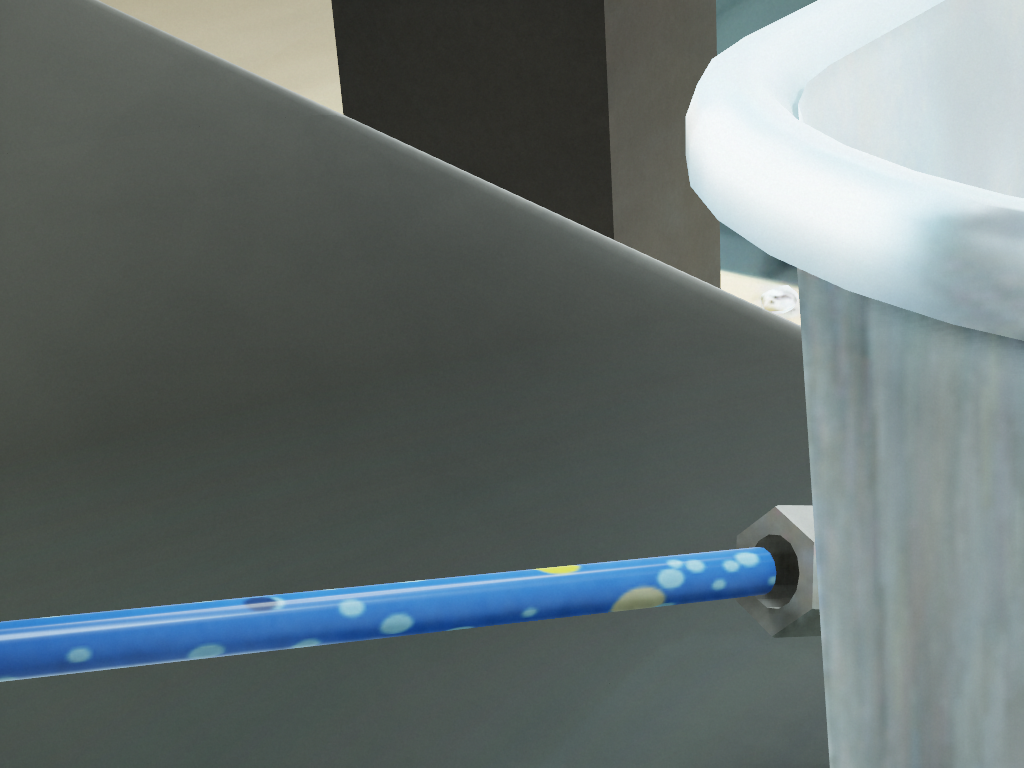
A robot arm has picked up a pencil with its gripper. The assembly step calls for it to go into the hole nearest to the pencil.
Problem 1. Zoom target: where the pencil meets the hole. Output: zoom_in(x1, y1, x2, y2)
zoom_in(600, 430, 900, 730)
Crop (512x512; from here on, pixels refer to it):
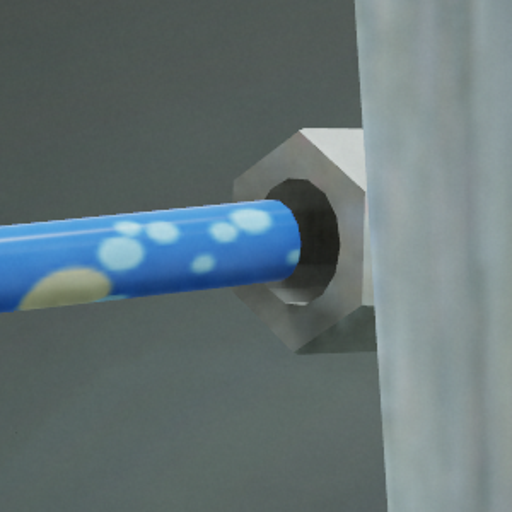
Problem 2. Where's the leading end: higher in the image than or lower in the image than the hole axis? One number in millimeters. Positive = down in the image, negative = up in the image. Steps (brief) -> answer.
Leading end at (276, 240), hole at (296, 241)
Gap along the axis ≈ 2.1 mm
Pushed straight in, it lands at (294, 239)
Its miss has a component of 1.7 px up in the image
Scale that way ≈ 11.71 px/mm
Offset = 1.7 / 11.71 = 0.1 mm
Final answer: -0.1
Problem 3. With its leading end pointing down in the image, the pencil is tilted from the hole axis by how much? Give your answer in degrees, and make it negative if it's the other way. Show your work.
Leading end at (276, 240)
20 mm back along its center line: (85, 260)
If it were straight, that would be at (96, 242)
The difference has a component of 17.6 px down in the image
At about 12.2 px/mm, that's 17.6 / 12.2 = 1.4 mm
Its back end leans asin(1.4 / 20) = 4° that way, so its leading end points up in the image
Final answer: -4
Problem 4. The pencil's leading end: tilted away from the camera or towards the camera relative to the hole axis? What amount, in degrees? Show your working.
Leading end at (276, 240)
20 mm back along its center line: (85, 260)
If it were straight, that would be at (96, 242)
The difference has a component of 12.4 px away from the camera
At about 7.77 px/mm, that's 12.4 / 7.77 = 1.6 mm
Its back end leans asin(1.6 / 20) = 5° that way, so its leading end points towards the camera
Final answer: towards, 5 deg
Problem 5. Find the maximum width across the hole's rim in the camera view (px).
127 px
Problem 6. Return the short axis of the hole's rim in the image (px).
86 px
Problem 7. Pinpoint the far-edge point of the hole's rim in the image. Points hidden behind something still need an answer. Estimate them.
(253, 242)
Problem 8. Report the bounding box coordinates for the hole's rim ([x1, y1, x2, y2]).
[253, 178, 340, 304]
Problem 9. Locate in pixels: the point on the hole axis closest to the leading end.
(278, 241)
